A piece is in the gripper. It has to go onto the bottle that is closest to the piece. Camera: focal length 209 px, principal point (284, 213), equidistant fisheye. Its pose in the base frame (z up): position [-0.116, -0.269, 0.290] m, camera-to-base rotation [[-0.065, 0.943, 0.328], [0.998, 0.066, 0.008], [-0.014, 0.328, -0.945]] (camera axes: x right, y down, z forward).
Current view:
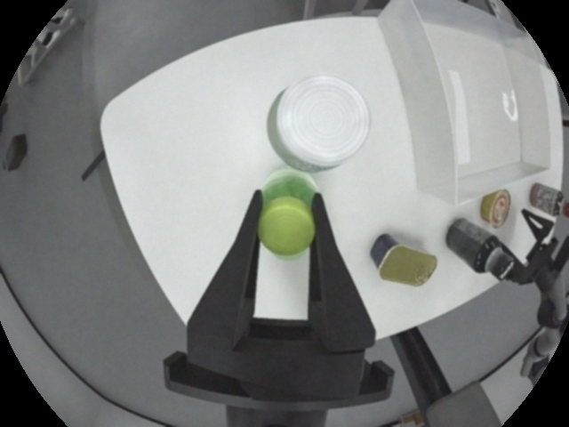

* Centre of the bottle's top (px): (288, 243)
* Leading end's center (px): (286, 222)
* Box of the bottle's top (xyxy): [267, 224, 309, 261]
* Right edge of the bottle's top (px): (309, 243)
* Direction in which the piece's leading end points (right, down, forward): [0.03, -0.34, 0.94]
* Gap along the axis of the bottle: 7 mm
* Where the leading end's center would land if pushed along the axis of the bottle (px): (286, 218)
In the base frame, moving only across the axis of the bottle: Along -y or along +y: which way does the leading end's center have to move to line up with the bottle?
+y
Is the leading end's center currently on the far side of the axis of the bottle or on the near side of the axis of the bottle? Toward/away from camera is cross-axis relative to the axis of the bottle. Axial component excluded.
Near side
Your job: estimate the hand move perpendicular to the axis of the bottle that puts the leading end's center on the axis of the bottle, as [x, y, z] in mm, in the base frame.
[16.5, 2.4, 0.0]
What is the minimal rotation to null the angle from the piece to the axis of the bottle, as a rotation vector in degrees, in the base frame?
[-1, -1, 0]
